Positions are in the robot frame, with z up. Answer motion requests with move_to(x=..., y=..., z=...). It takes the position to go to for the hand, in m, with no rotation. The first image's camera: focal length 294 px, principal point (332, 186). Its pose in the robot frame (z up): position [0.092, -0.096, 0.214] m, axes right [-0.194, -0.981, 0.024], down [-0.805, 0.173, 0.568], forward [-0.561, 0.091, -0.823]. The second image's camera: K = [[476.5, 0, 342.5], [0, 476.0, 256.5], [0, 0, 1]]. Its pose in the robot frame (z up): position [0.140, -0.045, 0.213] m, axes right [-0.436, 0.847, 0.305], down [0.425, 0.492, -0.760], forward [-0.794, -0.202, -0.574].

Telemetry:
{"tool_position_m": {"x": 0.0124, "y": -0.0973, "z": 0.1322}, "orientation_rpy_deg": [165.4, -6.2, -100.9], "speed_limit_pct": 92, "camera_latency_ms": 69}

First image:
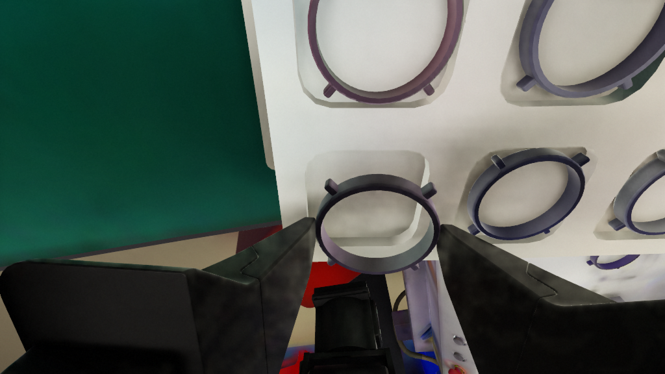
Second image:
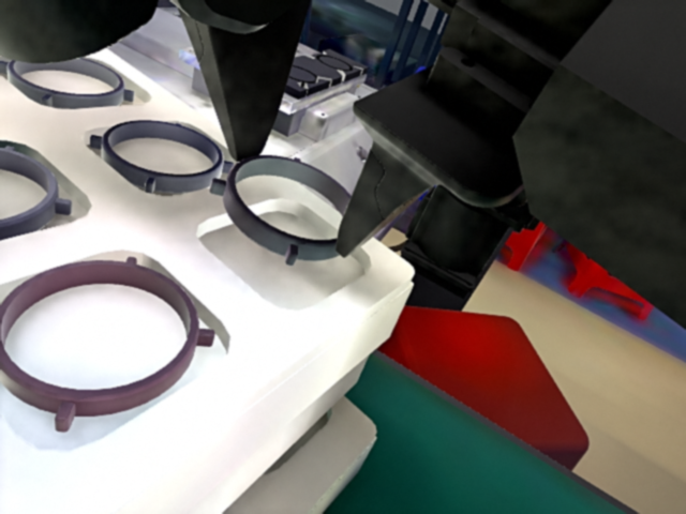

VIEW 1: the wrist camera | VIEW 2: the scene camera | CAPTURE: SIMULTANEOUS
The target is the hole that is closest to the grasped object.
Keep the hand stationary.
move_to(x=0.0124, y=-0.0973, z=0.1322)
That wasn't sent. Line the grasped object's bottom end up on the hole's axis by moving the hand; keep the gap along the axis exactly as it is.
move_to(x=0.0122, y=-0.0946, z=0.1322)
